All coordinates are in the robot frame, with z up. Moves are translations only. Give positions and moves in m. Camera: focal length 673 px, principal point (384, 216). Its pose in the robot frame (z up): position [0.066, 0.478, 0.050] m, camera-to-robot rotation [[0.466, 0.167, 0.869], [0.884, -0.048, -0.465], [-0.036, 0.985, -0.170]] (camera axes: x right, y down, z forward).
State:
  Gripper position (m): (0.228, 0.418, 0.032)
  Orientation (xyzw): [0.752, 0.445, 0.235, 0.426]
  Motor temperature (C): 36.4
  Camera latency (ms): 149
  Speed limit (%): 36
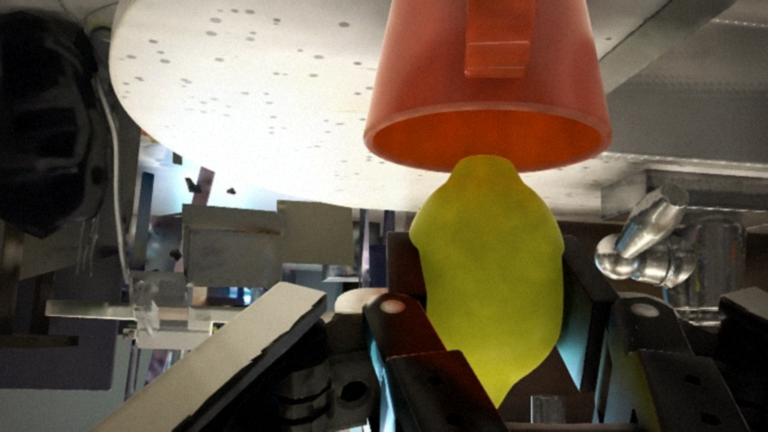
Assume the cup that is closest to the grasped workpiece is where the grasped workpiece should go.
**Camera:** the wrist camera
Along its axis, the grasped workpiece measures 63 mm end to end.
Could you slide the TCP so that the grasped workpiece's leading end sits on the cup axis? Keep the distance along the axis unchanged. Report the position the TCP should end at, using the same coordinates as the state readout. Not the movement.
(0.221, 0.420, 0.032)
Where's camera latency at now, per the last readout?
149 ms
